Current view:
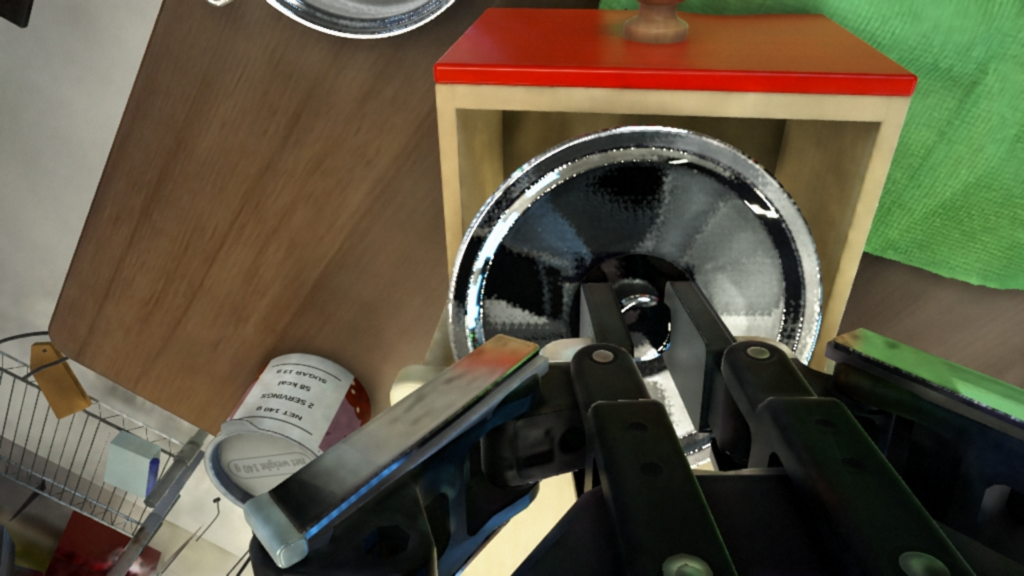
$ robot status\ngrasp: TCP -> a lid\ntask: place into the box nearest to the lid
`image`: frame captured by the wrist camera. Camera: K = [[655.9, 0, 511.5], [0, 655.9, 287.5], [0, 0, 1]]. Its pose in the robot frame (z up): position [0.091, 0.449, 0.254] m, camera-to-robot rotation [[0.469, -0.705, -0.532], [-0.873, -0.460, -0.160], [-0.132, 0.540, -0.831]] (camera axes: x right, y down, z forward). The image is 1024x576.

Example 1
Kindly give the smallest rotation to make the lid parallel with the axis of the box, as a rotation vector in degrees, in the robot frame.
[1, -18, 0]

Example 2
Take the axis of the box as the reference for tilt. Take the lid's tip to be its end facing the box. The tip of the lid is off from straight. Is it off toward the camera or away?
away

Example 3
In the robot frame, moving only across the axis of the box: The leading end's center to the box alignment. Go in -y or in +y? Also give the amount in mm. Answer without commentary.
-y, 6 mm

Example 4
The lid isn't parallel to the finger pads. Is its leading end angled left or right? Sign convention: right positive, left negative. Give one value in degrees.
0

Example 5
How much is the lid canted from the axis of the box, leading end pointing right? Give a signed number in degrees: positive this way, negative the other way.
-10

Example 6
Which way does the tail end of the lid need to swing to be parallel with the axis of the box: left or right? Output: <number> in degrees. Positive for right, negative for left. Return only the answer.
-10

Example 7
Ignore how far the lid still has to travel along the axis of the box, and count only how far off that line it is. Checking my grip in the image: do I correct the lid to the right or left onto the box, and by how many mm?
Right, 2 mm

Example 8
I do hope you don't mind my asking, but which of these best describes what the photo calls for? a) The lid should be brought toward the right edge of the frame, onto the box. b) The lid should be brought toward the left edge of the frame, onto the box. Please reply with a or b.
a

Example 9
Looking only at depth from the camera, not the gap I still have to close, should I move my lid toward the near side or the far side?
Toward the far side.

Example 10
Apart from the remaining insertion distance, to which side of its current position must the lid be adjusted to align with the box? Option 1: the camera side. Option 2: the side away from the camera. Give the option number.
2

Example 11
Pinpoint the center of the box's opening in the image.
(639, 304)

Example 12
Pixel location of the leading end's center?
(632, 313)

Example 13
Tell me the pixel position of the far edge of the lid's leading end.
(645, 452)

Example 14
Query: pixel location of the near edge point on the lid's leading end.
(617, 153)

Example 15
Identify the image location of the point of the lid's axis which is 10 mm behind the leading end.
(639, 326)

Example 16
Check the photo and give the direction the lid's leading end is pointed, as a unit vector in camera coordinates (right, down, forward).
[0.00, -0.30, 0.96]

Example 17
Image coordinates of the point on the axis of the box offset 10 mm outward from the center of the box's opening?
(640, 325)

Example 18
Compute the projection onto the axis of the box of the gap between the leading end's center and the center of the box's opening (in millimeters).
14 mm

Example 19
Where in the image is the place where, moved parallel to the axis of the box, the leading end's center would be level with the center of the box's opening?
(631, 284)
